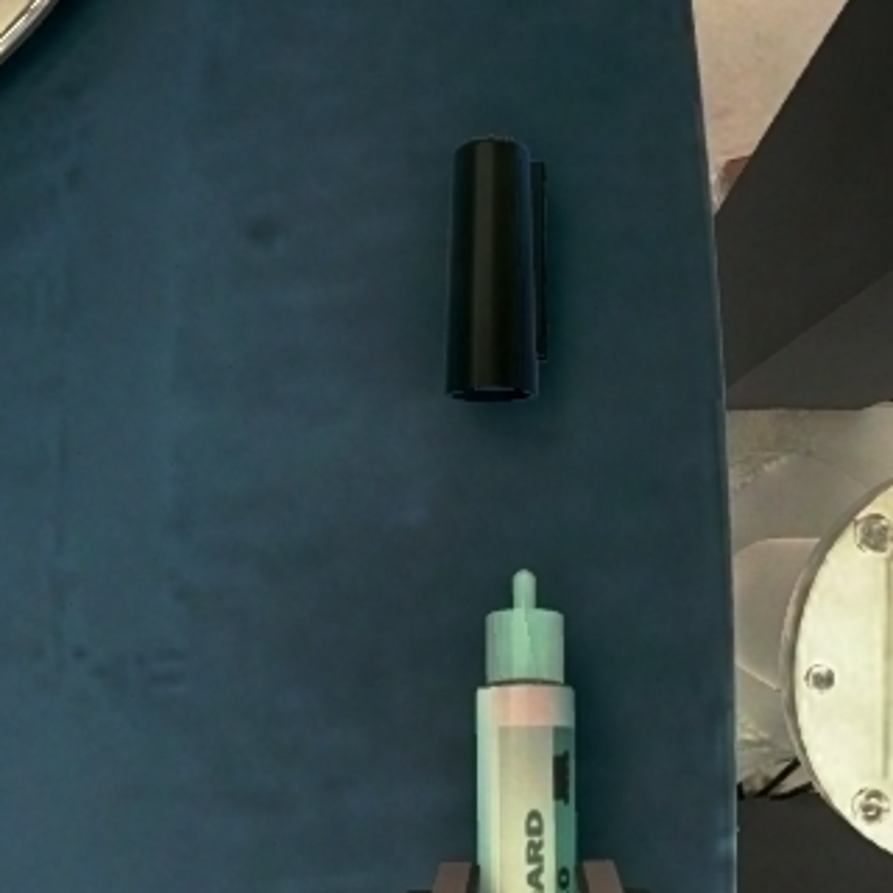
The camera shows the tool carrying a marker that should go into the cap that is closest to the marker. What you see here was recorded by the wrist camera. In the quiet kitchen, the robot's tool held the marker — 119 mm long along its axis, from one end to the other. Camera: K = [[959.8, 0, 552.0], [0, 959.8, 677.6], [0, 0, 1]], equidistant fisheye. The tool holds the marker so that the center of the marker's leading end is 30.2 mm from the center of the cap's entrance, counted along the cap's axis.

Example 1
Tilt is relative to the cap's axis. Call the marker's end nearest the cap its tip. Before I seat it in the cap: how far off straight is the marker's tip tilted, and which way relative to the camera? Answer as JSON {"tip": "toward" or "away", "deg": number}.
{"tip": "away", "deg": 15}

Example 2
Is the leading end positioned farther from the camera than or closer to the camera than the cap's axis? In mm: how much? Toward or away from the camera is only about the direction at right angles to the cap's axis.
Hard to tell from this view: somewhere between 12.0 mm closer and 2.0 mm farther. A closer look or another angle would help.
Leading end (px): [524, 570]
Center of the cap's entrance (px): [491, 395]
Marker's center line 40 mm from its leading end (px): [526, 810]
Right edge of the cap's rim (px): [531, 395]
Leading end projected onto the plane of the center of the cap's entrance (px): [522, 391]
